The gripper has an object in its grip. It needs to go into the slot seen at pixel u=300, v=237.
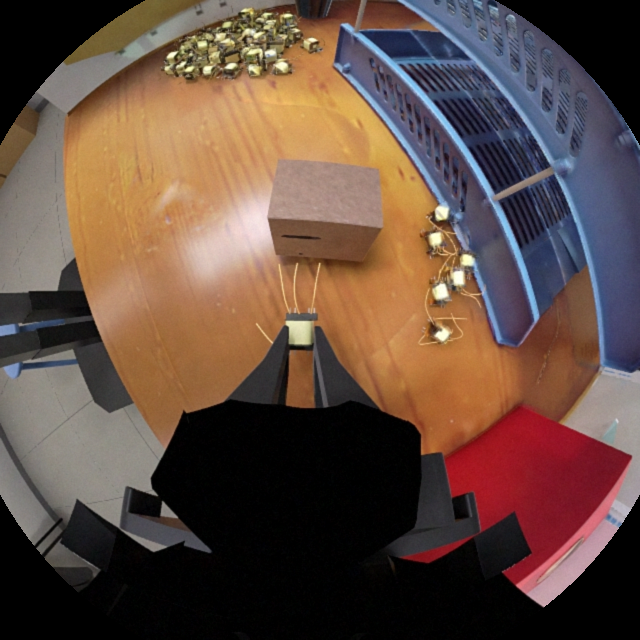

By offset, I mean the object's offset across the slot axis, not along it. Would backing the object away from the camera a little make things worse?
No
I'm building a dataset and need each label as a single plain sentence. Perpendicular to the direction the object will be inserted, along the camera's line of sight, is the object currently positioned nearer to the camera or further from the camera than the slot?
It is positioned nearer to the camera.
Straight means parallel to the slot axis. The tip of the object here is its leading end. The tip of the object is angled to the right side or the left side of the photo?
It is angled to the left side.
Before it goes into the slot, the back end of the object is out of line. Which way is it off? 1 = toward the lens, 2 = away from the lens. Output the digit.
2
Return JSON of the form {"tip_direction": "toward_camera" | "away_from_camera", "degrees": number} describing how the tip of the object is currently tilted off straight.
{"tip_direction": "toward_camera", "degrees": 9}
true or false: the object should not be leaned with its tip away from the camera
false
